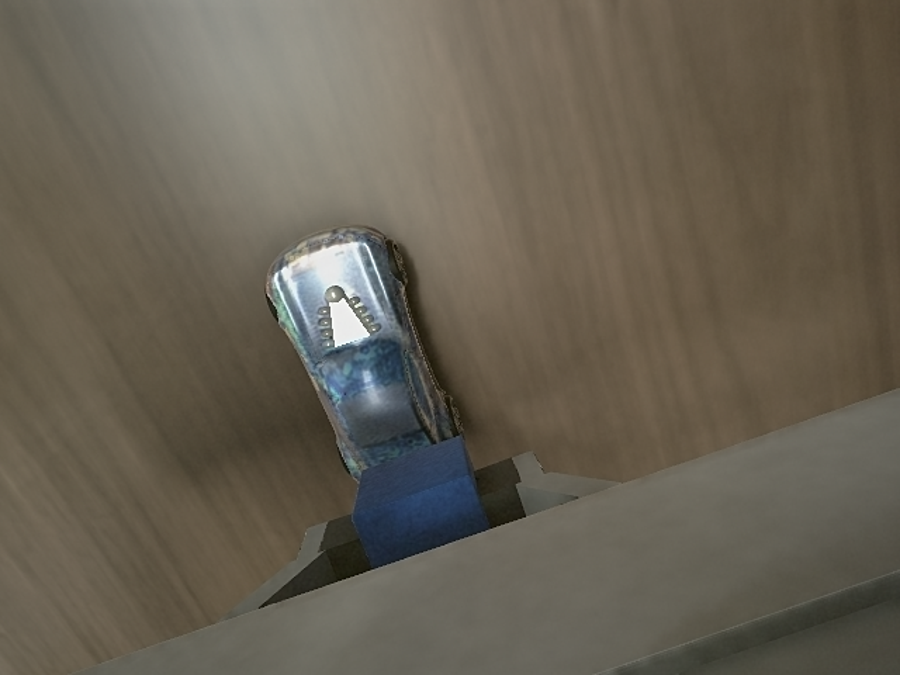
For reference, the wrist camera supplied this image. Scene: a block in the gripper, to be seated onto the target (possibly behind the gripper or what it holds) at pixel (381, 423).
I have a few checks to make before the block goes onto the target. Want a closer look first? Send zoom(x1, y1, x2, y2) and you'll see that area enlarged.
zoom(270, 290, 630, 650)
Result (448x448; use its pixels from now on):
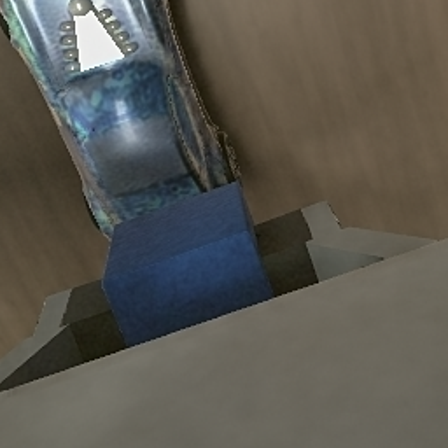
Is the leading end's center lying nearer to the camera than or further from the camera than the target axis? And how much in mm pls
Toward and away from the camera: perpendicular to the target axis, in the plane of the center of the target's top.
11.3 mm further
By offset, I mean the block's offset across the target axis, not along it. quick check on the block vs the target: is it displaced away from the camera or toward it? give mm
away from the camera, 11.3 mm
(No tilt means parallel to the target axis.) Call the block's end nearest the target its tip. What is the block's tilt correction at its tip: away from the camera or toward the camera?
The tip needs 13° toward the camera.
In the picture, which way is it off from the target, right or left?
right
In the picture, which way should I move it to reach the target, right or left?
left
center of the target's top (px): (138, 166)
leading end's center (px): (198, 260)
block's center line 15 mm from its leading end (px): (200, 297)
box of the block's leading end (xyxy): [112, 179, 281, 339]
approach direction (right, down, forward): [-0.05, -0.40, 0.92]
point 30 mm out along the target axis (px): (130, 258)
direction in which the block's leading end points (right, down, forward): [-0.05, -0.18, 0.98]
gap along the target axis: 15.4 mm
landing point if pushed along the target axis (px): (196, 214)
